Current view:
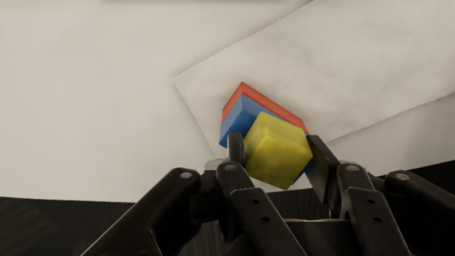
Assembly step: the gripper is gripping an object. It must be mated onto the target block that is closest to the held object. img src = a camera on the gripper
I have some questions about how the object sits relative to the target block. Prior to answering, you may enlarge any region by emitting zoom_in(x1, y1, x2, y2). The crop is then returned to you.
zoom_in(170, 60, 350, 240)
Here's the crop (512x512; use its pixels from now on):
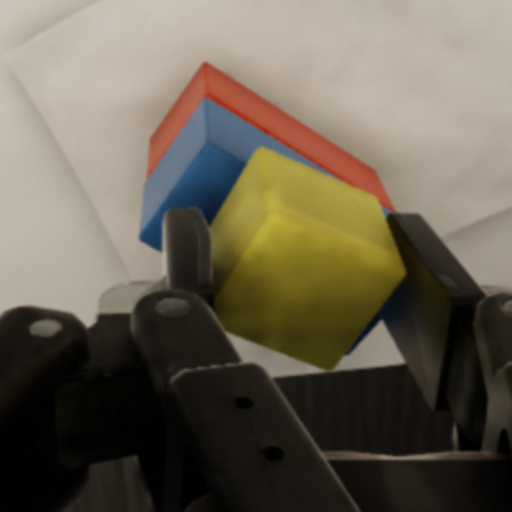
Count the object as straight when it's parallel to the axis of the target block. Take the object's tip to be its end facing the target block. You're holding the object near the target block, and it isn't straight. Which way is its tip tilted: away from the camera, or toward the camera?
toward
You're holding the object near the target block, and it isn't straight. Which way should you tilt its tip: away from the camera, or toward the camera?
away
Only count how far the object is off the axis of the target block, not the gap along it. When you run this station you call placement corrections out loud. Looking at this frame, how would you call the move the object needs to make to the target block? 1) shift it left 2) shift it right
1
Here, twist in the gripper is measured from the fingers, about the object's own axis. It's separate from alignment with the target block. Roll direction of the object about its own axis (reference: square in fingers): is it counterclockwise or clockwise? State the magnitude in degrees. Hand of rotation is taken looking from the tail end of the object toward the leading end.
24° clockwise
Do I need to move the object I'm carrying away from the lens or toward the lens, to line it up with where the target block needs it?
I need to move it away from the lens.
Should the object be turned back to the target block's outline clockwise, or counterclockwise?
clockwise
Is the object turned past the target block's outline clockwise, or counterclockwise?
counterclockwise
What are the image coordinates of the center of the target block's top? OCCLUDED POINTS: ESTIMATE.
(282, 257)
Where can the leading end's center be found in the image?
(286, 220)
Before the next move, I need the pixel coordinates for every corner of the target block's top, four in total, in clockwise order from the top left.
(207, 140), (427, 273), (348, 359), (135, 241)
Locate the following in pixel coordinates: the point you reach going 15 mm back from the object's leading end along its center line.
(295, 260)
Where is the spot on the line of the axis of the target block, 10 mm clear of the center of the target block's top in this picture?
(287, 281)
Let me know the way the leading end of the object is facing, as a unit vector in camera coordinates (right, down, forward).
[0.01, -0.50, 0.86]
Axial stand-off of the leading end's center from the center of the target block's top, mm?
2.4 mm
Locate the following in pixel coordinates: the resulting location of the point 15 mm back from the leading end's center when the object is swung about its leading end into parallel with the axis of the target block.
(294, 255)
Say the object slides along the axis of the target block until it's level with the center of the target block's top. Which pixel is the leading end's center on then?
(285, 214)
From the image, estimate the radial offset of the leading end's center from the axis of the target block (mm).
10.6
